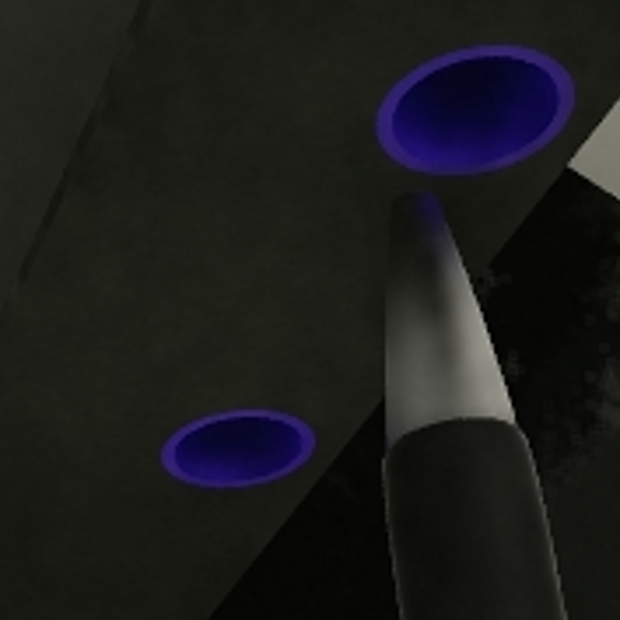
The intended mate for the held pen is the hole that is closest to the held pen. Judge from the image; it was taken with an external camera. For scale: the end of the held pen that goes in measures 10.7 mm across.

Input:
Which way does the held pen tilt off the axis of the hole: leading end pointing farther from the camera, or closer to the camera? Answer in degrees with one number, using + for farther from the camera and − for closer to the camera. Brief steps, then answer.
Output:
Leading end at (413,203)
20 mm back along its center line: (456,459)
If it were straight, that would be at (459,445)
The difference has a component of 14.7 px farther from the camera
At about 6.96 px/mm, that's 14.7 / 6.96 = 2.1 mm
Its back end leans asin(2.1 / 20) = 6° that way, so its leading end points closer to the camera
Answer: -6
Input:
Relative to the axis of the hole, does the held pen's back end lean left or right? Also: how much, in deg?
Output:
1 deg left
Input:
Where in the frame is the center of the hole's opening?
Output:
(475,113)
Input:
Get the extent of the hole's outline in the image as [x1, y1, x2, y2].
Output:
[392, 57, 558, 165]
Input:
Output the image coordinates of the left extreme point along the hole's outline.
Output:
(392,131)
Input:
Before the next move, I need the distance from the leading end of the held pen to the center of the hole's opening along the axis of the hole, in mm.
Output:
6.6
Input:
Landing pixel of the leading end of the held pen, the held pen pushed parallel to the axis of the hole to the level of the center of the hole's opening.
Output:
(400,129)
